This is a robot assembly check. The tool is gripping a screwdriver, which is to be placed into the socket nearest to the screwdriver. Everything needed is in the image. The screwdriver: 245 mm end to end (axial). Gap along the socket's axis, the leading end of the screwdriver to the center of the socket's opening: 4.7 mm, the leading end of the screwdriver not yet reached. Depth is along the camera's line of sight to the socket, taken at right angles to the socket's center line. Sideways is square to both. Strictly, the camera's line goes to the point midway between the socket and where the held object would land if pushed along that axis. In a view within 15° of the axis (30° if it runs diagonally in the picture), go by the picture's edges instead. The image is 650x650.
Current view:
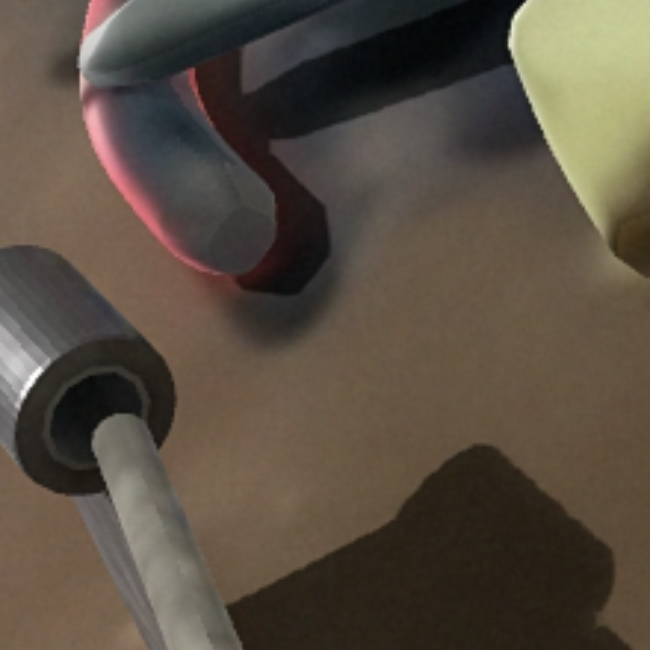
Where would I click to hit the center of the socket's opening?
(96, 418)
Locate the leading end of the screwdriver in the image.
(121, 440)
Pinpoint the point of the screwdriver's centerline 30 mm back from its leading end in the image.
(185, 599)
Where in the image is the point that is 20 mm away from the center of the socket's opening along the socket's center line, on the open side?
(197, 529)
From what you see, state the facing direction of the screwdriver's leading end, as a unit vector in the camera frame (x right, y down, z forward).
[-0.16, -0.36, 0.92]
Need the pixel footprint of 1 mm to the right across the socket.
11.4
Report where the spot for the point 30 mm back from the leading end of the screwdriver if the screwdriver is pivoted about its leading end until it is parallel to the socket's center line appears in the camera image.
(284, 619)
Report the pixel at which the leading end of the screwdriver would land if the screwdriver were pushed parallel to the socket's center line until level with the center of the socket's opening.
(98, 415)
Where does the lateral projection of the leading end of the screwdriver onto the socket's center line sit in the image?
(119, 443)
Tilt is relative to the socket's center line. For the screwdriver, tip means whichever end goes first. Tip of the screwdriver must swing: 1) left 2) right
1
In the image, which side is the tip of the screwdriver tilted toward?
Right
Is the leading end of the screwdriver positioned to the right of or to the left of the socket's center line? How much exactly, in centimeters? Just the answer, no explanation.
0.0 cm
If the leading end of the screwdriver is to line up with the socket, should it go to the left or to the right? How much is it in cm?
0.0 cm
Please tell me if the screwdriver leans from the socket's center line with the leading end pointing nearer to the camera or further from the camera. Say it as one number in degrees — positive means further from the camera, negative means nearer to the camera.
14.4
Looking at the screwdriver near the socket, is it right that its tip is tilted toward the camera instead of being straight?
No
